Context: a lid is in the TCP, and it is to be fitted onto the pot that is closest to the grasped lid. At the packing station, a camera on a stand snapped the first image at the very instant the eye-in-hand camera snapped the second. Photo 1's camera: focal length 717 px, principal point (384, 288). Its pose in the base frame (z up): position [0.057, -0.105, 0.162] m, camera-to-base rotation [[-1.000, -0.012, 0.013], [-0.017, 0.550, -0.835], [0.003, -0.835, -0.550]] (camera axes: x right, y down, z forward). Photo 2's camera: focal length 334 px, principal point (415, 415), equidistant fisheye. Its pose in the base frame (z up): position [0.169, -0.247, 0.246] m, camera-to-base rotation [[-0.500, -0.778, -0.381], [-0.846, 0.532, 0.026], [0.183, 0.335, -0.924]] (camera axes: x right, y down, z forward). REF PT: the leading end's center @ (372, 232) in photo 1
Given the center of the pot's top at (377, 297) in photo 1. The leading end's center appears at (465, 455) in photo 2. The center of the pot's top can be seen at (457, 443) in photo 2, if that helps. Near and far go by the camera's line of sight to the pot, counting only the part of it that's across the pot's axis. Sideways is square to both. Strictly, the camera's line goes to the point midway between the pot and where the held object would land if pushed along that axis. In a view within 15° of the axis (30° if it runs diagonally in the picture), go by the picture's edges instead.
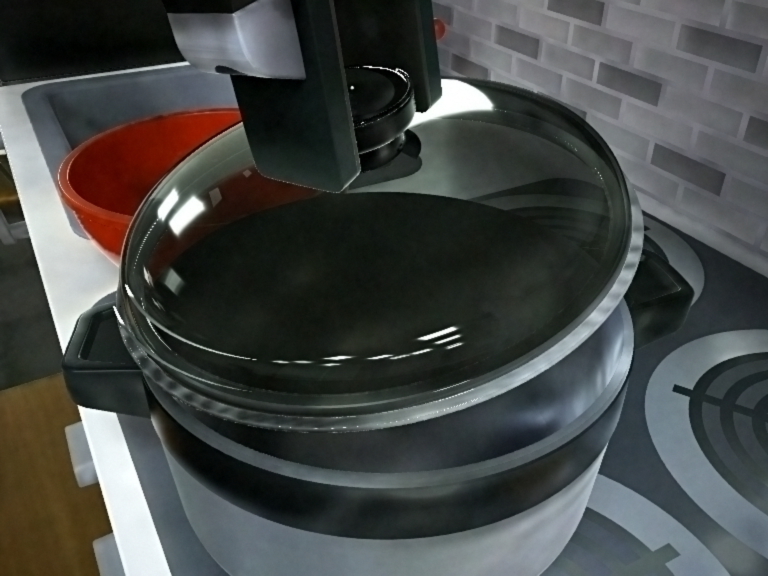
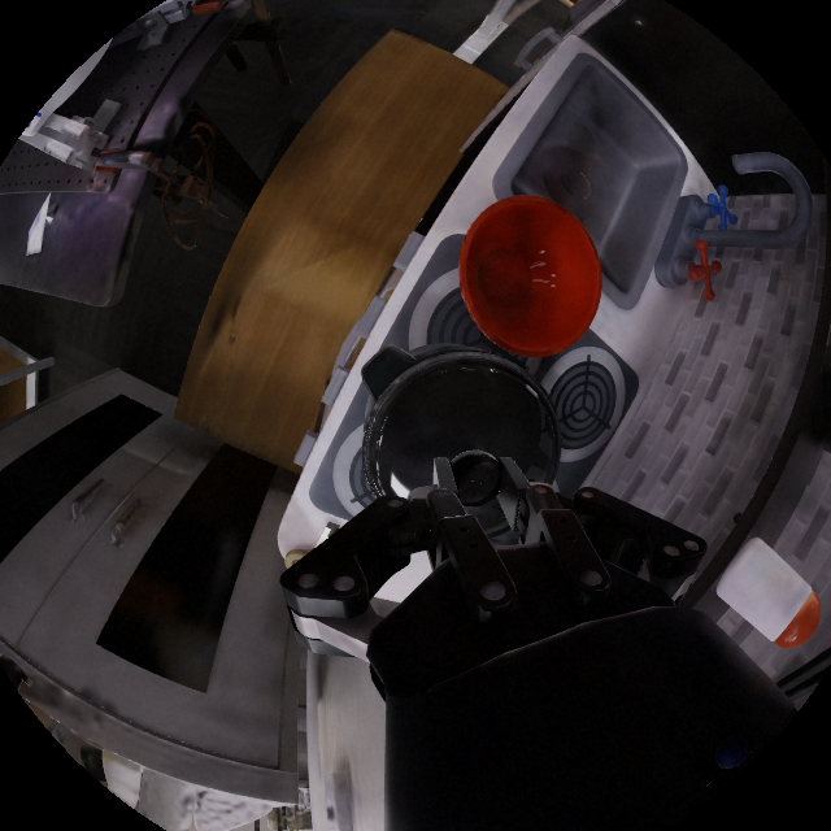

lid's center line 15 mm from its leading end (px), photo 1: (360, 178)
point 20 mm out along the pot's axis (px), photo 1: (377, 228)
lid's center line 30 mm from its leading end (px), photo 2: (473, 477)
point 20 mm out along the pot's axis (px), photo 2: (467, 457)
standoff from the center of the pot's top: 18.9 mm
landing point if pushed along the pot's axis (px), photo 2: (456, 442)
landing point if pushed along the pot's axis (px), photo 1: (372, 298)

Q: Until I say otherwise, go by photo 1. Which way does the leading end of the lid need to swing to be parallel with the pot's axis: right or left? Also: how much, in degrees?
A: left, 10 degrees

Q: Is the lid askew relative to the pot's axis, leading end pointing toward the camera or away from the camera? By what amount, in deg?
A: away, 6 degrees

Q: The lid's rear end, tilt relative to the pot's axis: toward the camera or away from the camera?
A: toward

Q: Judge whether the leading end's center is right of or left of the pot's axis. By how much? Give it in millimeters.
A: left, 1.3 mm

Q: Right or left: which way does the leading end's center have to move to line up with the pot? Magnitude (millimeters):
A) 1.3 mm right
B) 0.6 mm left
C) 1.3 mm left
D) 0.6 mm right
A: A

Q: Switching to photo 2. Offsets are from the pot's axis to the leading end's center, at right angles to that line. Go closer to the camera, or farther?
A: Farther.

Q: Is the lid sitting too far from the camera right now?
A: No

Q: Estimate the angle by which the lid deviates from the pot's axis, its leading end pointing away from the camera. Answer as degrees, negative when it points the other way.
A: 10

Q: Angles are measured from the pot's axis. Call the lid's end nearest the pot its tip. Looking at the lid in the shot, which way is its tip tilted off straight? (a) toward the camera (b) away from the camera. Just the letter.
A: b
